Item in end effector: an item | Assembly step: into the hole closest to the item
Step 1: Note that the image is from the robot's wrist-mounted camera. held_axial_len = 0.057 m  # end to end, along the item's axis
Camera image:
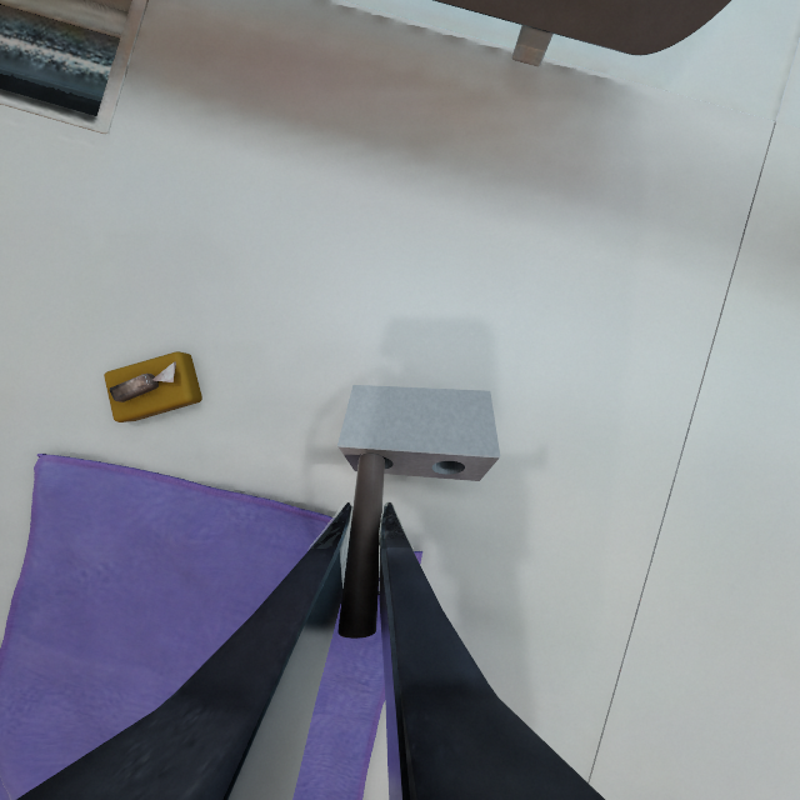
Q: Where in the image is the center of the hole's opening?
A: (377, 462)

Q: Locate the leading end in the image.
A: (372, 459)

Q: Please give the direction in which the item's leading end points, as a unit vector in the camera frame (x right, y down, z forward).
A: [0.01, -0.81, 0.59]

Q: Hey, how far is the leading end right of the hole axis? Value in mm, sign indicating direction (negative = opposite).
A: -2.9

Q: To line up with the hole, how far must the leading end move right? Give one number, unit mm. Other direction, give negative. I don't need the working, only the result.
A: 2.9

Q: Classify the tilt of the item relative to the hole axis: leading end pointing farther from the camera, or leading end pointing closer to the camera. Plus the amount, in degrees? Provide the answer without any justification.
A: farther, 3°

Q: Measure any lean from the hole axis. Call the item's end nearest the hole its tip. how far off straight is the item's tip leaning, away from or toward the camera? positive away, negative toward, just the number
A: +3°

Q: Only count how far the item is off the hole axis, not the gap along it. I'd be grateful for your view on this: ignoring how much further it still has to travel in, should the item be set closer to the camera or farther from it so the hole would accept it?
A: farther

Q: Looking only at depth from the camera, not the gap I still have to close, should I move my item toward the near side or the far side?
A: Toward the far side.

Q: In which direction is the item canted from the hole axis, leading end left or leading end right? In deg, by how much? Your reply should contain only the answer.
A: left, 4°

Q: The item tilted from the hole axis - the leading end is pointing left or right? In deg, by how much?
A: left, 4°
